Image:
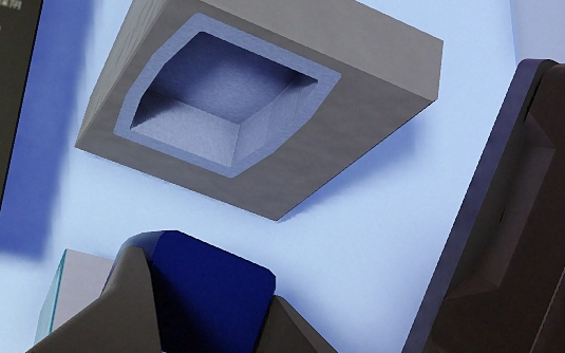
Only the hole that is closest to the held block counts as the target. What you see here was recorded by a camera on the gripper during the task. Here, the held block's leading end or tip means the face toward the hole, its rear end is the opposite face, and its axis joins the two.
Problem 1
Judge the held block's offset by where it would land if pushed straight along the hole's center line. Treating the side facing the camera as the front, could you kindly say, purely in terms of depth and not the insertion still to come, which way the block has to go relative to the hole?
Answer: Toward the front
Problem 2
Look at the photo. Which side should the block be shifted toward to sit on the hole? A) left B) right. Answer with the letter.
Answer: A
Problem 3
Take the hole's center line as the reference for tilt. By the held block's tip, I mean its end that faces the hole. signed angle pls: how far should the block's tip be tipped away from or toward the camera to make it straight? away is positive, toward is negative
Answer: +14°
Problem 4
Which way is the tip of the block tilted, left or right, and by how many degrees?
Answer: Right, 8 degrees
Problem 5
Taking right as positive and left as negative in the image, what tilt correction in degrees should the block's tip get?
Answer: -8°
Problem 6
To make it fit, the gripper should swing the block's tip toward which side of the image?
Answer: Left
